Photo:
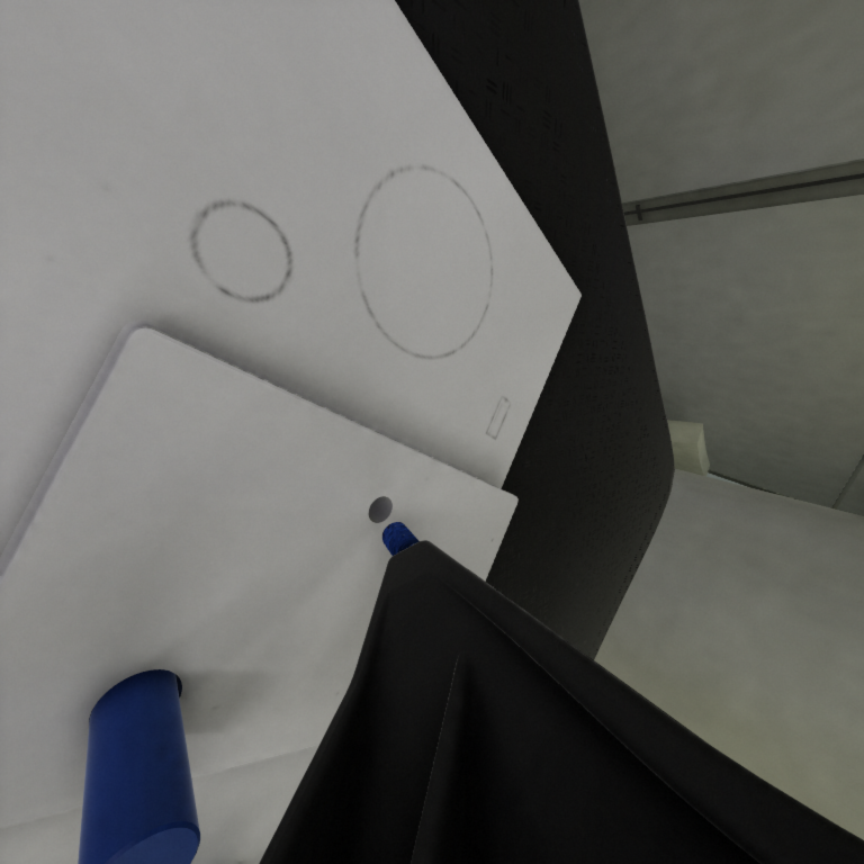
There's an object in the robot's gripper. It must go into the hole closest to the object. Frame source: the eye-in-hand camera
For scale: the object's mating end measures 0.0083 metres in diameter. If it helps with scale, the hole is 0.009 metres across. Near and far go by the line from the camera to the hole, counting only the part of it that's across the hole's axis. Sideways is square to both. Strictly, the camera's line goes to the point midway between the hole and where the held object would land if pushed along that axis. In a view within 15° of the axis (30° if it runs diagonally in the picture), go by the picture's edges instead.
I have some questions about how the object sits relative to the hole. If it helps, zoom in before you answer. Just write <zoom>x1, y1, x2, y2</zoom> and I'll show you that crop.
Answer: <zoom>320, 450, 440, 570</zoom>
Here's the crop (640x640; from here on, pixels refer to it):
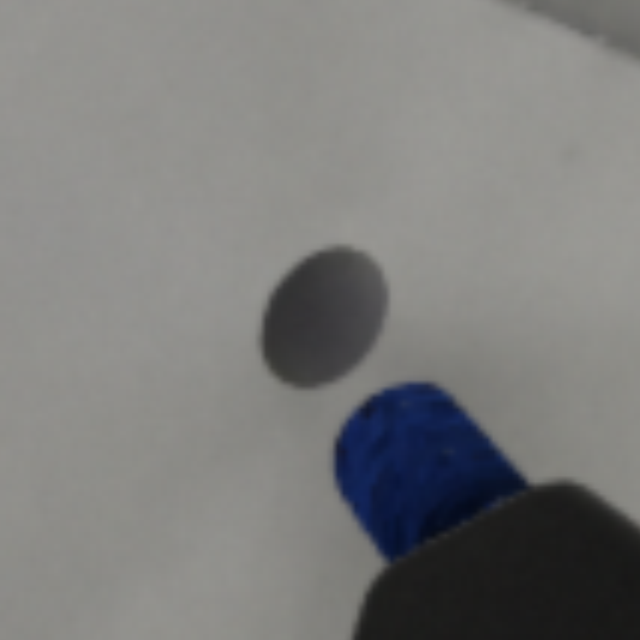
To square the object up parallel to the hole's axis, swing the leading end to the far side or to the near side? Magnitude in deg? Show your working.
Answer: Leading end at [399, 447]
10 mm back along its center line: [457, 524]
If it were straight, that would be at [504, 527]
The difference has a component of 34.4 px to the near side
At about 12.96 px/mm, that's 34.4 / 12.96 = 2.7 mm
Its rear end leans asin(2.7 / 10) = 16° that way, so its leading end points to the far side
Final answer: Near side, 16°
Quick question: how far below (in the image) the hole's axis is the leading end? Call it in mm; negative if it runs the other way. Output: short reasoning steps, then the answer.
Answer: Leading end at [399, 447], hole at [327, 318]
Gap along the axis ≈ 11.6 mm
Pushed straight in, it lands at [293, 367]
Its miss has a component of 59.7 px toward the bottom of the picture
Scale that way ≈ 16.8 px/mm
Offset = 59.7 / 16.8 = 3.6 mm
Final answer: 3.6
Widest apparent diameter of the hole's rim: 150 px
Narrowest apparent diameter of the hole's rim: 110 px
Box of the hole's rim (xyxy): [264, 248, 387, 387]
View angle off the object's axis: 30°
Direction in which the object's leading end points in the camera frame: [-0.40, -0.14, 0.91]
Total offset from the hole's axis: 3.6 mm
